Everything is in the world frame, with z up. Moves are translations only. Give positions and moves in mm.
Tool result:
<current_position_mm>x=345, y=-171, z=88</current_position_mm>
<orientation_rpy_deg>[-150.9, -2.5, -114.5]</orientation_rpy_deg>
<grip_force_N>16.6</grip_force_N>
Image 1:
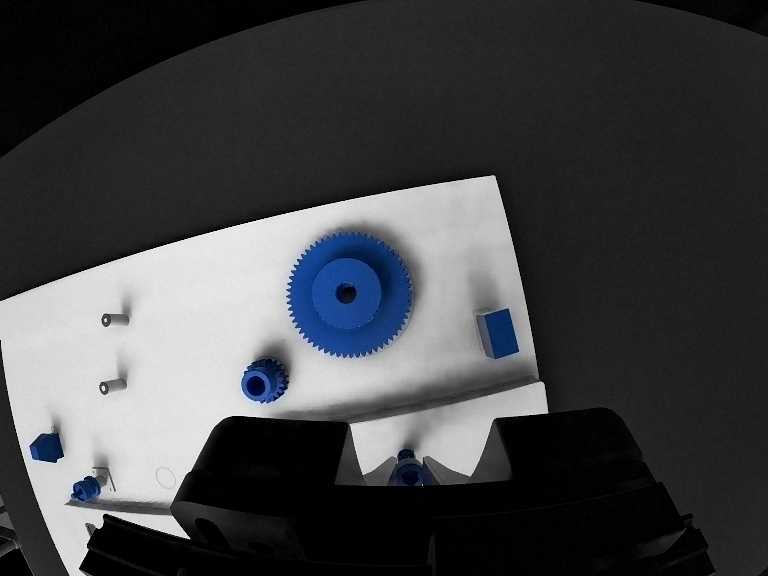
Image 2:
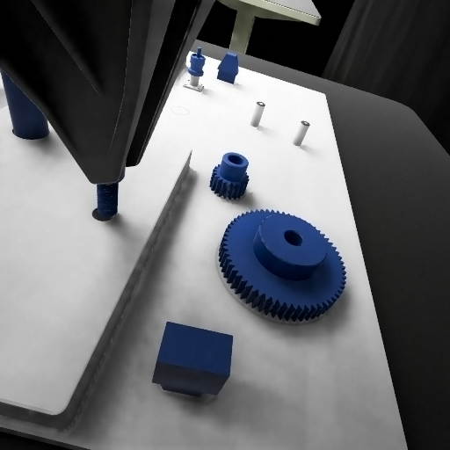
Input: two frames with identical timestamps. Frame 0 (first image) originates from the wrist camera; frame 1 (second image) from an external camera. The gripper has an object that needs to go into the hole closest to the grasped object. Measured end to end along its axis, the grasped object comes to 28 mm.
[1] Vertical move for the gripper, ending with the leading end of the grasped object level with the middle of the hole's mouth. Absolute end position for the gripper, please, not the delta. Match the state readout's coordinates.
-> x=345, y=-171, z=86
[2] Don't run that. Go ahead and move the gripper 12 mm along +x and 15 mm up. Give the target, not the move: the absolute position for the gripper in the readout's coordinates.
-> x=357, y=-171, z=103
